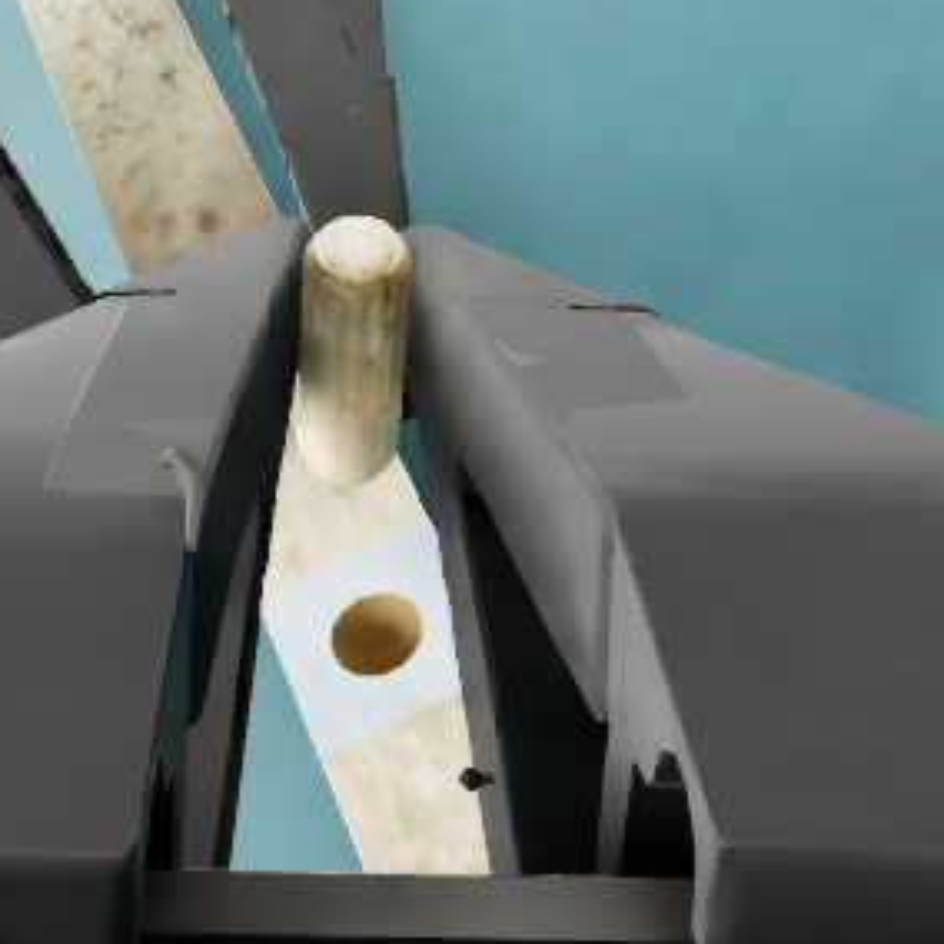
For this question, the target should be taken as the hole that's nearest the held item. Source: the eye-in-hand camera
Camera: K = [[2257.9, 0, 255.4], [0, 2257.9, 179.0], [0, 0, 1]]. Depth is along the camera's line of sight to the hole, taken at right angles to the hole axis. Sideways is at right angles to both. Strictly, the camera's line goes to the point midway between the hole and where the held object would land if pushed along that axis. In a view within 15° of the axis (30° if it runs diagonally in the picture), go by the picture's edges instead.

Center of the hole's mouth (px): (376, 634)
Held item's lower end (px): (346, 453)
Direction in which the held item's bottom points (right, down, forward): [-0.01, 0.69, 0.73]
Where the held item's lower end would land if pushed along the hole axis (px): (399, 558)
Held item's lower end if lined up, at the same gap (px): (320, 531)
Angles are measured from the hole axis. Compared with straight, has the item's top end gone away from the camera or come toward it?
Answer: Toward
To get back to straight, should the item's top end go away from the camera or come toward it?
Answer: Away
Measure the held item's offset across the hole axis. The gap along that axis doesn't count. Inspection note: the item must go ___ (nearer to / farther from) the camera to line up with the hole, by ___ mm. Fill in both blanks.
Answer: Nearer to, 5.8 mm
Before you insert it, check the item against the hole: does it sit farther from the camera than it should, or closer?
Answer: Farther
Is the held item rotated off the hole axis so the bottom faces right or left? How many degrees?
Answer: Left, 17°
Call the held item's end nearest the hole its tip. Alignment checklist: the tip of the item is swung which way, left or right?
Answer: left
